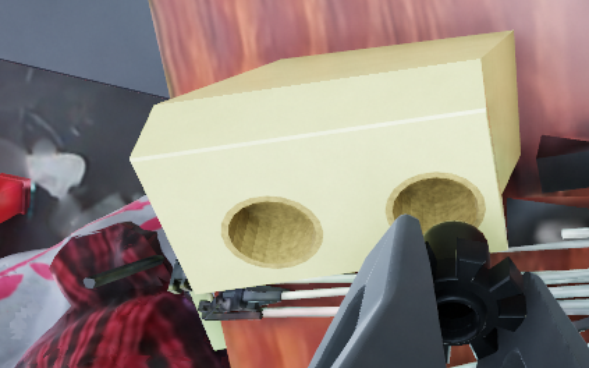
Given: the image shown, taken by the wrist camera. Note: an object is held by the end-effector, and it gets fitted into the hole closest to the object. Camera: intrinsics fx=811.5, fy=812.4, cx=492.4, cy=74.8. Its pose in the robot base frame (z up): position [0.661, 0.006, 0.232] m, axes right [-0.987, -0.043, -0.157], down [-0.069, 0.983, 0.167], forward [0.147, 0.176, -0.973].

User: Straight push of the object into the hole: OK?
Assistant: No. Tilt the object's tail end 2 deg right and 4 deg farther from the camera, pivoting on its leading end. Shift the object 3 mm left and 2 mm farther from the camera. Then guide it straight in.
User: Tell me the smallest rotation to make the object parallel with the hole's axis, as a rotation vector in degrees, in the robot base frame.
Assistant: [-4, -2, 0]
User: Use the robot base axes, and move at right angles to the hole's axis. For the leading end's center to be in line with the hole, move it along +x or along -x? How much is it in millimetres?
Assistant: 3 mm +x
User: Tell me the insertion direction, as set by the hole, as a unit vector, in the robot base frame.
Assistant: [0.23, -0.40, -0.89]
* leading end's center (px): [453, 245]
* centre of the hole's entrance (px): [435, 210]
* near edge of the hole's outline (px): [434, 177]
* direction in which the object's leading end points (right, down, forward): [-0.04, -0.49, 0.87]
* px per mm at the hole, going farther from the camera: 3.5
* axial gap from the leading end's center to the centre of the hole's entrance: 13 mm
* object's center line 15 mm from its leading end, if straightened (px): [456, 305]
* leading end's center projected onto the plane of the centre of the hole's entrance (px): [451, 201]
